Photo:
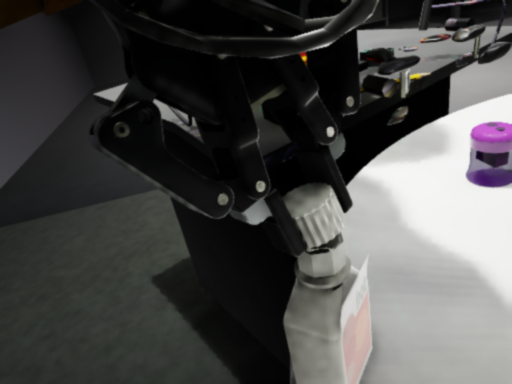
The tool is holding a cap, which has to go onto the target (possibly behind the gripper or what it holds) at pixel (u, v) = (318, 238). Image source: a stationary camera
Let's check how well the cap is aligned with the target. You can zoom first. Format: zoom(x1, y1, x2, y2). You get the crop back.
zoom(270, 180, 380, 290)
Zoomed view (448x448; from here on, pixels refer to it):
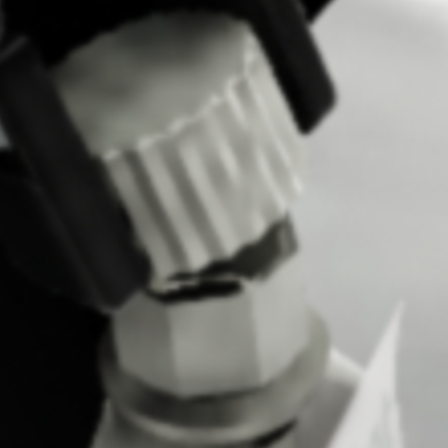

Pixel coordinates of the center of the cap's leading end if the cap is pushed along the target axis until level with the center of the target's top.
(194, 257)

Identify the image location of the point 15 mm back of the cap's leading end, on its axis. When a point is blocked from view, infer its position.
(141, 103)

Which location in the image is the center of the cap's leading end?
(185, 197)

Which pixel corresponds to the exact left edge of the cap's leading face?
(67, 238)

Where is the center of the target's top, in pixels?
(197, 239)

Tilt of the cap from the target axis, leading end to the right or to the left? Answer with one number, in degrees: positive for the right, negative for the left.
+15

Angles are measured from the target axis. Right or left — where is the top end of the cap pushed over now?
It is pushed over to the left.

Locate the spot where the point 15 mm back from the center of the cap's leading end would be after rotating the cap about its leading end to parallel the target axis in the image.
(172, 99)

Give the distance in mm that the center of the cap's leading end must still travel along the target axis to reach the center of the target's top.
9.8 mm

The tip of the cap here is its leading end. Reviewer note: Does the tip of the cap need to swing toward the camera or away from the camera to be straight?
The tip needs to swing 2° away from the camera.

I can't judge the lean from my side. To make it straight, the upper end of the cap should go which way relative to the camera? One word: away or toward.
toward

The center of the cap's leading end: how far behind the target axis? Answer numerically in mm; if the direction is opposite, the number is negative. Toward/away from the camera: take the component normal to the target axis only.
-3.8

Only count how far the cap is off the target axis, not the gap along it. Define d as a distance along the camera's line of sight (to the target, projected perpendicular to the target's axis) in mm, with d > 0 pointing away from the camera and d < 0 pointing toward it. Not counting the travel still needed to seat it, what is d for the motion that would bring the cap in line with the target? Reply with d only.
3.8
